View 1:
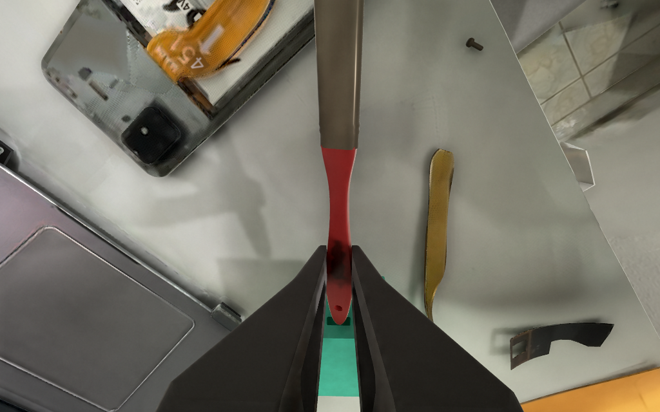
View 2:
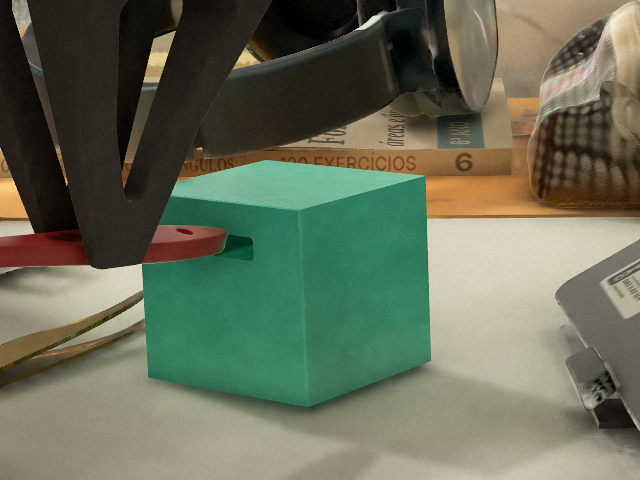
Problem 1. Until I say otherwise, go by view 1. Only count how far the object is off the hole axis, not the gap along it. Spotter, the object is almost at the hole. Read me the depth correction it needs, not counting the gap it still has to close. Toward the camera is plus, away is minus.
-2 mm
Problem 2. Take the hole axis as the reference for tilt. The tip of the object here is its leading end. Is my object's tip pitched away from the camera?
Yes.
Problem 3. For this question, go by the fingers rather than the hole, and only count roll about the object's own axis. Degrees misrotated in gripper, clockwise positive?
+14°
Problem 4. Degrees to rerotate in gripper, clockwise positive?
-14°
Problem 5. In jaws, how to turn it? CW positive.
-14°
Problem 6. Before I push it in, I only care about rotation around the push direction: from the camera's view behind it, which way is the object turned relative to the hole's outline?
Clockwise
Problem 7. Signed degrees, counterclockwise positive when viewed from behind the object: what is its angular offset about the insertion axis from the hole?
-14
